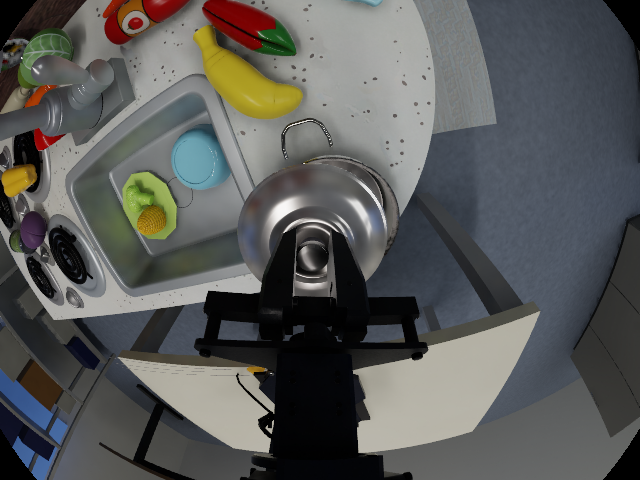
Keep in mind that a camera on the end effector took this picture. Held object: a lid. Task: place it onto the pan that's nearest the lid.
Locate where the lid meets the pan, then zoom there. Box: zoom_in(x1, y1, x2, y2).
zoom_in(180, 50, 460, 330)
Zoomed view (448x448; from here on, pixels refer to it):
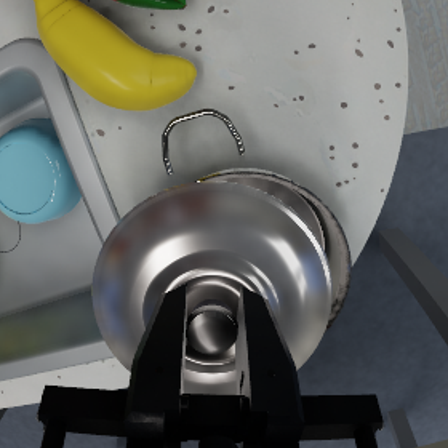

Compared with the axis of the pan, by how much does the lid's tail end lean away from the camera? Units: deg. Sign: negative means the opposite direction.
-4

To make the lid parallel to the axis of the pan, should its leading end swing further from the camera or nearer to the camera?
Nearer

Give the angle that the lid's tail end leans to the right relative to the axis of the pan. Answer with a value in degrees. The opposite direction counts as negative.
4

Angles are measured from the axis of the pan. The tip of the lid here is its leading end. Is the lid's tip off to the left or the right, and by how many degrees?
The left, 4°

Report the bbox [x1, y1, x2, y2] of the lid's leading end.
[92, 180, 331, 399]

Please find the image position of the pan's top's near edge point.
(255, 170)

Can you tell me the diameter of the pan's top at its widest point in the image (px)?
215 px

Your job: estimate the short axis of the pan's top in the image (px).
193 px

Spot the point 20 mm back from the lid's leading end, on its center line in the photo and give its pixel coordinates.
(211, 327)

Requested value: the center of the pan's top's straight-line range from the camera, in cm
18.4 cm

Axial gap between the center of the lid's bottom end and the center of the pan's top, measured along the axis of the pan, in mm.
23 mm

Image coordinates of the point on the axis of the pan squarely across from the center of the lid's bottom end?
(243, 304)

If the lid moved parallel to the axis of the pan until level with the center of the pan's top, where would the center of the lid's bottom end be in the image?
(216, 278)
